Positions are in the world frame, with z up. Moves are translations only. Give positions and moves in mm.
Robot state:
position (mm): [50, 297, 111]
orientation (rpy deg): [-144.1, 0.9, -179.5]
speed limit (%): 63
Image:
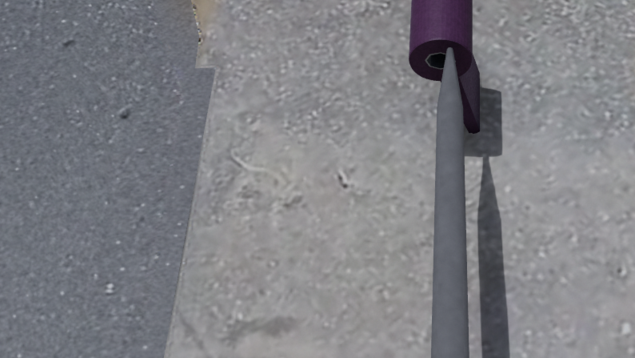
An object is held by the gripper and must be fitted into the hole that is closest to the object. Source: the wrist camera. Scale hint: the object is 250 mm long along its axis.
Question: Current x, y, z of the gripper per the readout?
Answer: [50, 297, 111]
